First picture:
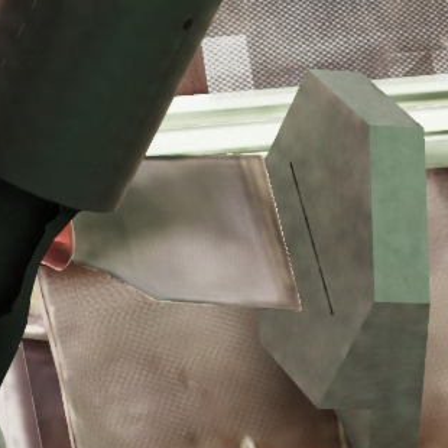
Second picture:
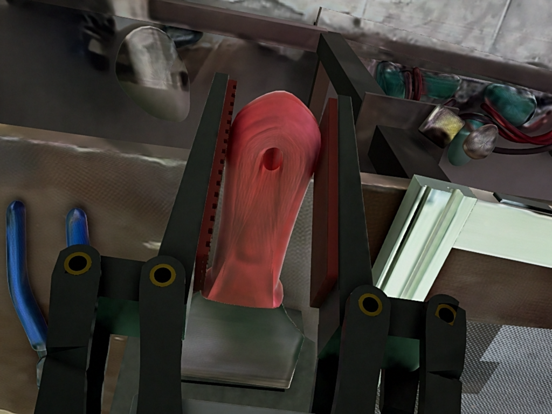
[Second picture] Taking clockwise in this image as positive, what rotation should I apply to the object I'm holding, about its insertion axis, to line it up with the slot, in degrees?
-2°
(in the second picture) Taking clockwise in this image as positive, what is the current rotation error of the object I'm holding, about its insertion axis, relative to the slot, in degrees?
+2°
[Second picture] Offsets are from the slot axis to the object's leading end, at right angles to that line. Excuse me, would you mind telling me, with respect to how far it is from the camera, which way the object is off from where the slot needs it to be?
Too near the camera
